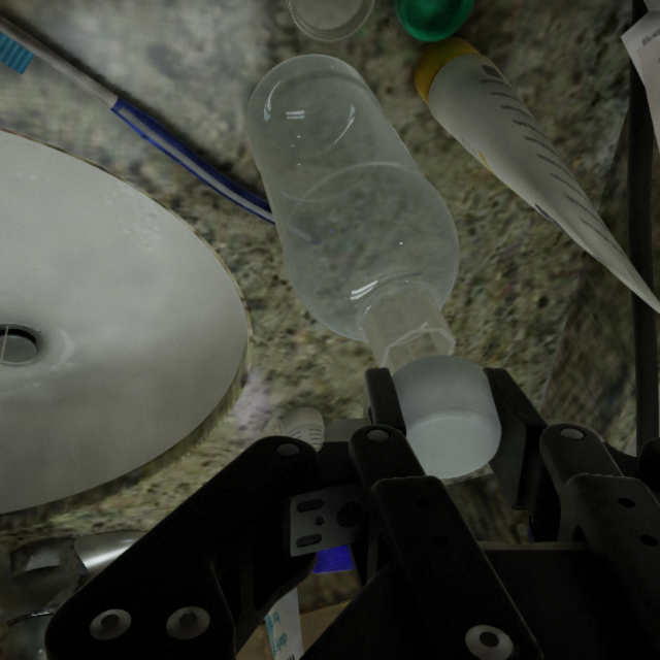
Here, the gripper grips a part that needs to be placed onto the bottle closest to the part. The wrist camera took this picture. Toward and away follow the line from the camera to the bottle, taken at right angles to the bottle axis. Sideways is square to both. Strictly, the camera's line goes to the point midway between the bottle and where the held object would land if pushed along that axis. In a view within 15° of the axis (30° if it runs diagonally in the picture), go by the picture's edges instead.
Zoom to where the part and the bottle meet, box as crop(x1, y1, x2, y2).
crop(330, 260, 530, 460)
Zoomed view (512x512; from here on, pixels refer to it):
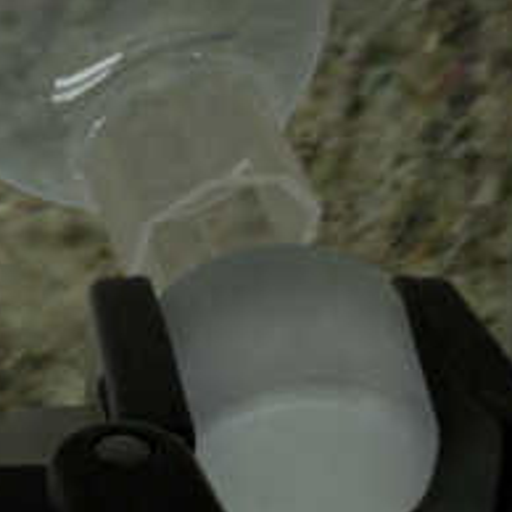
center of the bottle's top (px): (224, 245)
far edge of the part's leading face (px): (303, 423)
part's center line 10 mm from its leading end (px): (285, 411)
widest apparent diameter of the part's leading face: 272 px
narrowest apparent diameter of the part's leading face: 184 px
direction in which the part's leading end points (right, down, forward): [-0.02, -0.64, 0.77]
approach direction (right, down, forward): [-0.22, -0.70, 0.68]
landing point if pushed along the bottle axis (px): (227, 243)
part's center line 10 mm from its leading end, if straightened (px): (303, 415)
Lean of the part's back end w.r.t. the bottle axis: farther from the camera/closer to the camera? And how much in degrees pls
10° closer
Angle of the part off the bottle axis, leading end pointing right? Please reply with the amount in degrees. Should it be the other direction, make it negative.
+9
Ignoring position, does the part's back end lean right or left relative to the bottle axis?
left
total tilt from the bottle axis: 13°
